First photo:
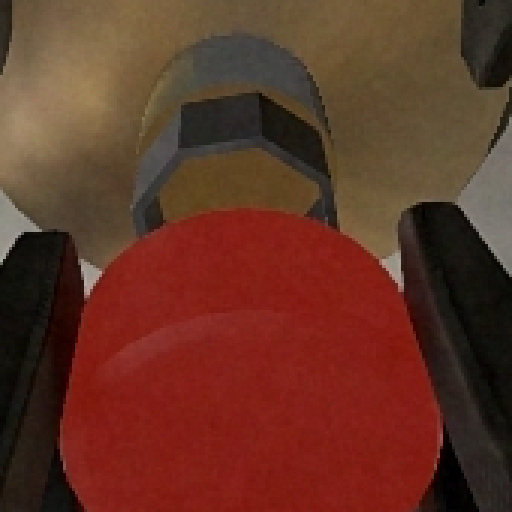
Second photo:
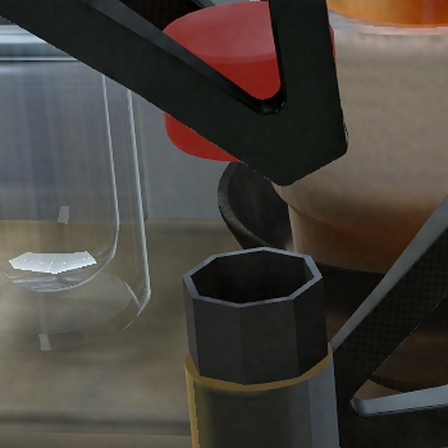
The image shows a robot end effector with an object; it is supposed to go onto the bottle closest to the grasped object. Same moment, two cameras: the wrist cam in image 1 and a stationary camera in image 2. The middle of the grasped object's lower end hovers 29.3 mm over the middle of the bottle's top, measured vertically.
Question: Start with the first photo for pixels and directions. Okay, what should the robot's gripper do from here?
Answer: Move the object 2.5 mm to the far side. Then slide it straight on.
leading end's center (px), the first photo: [244, 340]
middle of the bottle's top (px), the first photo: [238, 232]
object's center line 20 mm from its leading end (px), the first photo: [252, 464]
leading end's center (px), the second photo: [253, 130]
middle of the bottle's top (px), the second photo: [251, 276]
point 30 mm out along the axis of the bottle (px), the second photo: [239, 128]
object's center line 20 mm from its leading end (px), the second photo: [244, 28]
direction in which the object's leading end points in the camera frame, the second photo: [0.08, 0.90, 0.42]
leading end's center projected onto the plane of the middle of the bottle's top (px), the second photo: [265, 275]
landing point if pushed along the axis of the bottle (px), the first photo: [239, 214]
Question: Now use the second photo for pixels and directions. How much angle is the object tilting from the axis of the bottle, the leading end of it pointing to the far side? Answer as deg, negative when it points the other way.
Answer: 1
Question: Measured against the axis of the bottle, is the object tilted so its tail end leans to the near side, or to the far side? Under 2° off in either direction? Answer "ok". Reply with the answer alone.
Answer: ok
